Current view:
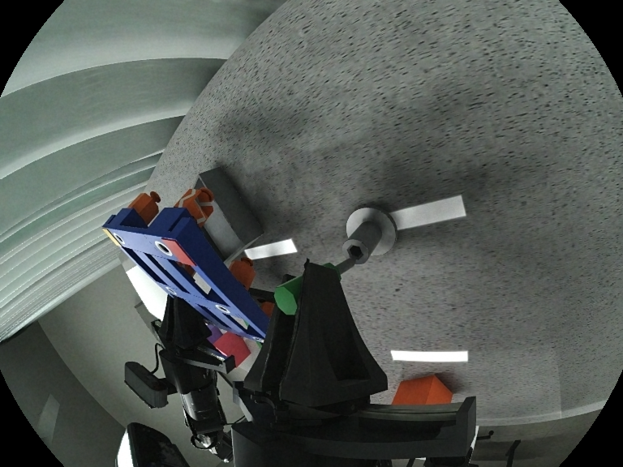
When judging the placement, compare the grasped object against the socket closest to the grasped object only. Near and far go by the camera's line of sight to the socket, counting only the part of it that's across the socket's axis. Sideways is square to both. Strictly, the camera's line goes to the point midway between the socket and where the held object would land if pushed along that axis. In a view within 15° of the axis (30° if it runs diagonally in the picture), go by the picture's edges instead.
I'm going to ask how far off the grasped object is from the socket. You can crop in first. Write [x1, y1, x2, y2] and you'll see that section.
[310, 210, 410, 310]
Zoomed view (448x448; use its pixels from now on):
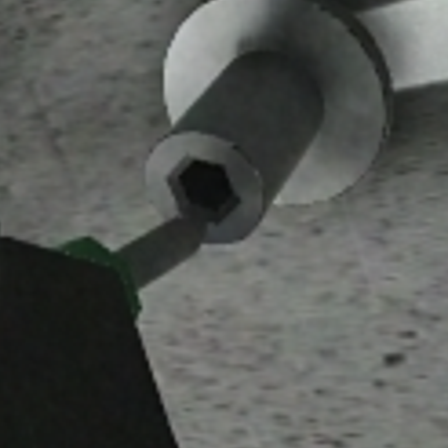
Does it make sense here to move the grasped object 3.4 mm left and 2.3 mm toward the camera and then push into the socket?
No. Tilt the grasped object's back end 12 degrees right and 7 degrees away from the camera, pivoting on its leading end. Then make that move, and guide it straight in.
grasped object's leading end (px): (202, 224)
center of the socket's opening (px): (202, 190)
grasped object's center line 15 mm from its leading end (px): (154, 254)
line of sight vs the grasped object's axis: 35 degrees
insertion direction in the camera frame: [0.53, -0.43, 0.73]
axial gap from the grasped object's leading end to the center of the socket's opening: 4.5 mm
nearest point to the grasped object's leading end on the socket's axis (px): (192, 203)
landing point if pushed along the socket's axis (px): (212, 211)
